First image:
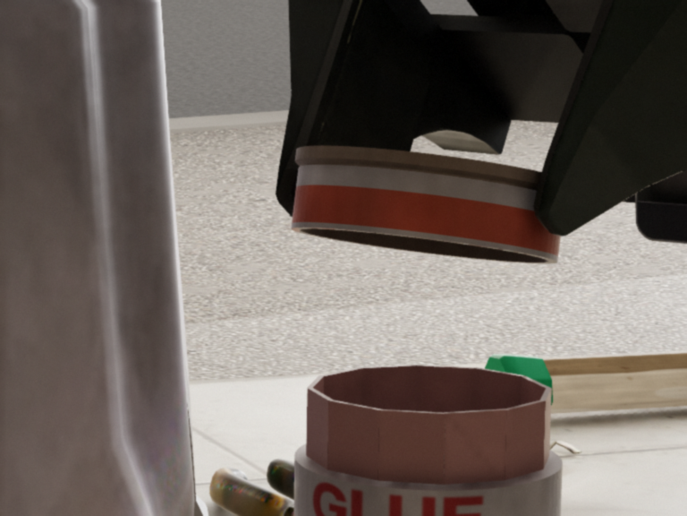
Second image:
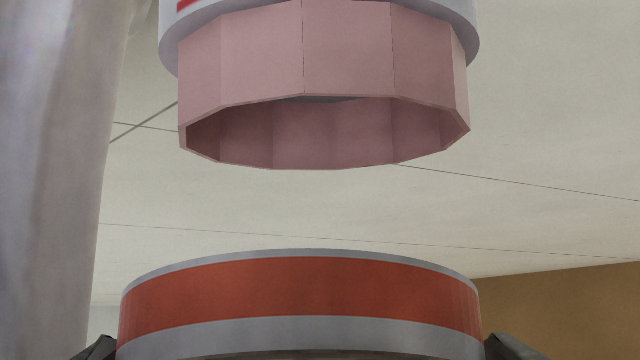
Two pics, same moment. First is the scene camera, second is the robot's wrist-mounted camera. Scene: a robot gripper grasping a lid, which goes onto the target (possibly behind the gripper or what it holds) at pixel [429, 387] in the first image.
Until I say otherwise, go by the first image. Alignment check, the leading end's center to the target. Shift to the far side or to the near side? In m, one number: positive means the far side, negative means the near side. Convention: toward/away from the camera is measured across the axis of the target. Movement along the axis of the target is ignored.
-0.0066

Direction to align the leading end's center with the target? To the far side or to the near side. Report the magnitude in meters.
0.0066 m to the near side

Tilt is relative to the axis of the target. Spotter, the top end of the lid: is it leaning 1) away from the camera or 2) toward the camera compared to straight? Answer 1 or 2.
1

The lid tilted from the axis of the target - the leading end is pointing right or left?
left

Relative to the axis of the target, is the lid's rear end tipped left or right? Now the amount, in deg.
6° right

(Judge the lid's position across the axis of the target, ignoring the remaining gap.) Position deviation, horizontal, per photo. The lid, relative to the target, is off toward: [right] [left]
Left

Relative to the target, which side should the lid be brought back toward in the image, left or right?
Right
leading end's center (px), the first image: (423, 246)
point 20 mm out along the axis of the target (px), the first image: (431, 308)
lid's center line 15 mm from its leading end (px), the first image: (431, 186)
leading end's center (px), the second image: (301, 306)
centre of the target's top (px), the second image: (322, 139)
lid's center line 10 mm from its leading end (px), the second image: (302, 358)
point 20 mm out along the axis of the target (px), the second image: (325, 233)
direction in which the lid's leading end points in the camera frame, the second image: [-0.02, -0.91, 0.42]
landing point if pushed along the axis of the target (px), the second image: (296, 134)
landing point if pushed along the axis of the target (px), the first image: (420, 382)

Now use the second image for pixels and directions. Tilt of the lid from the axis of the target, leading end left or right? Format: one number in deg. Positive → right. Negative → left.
0
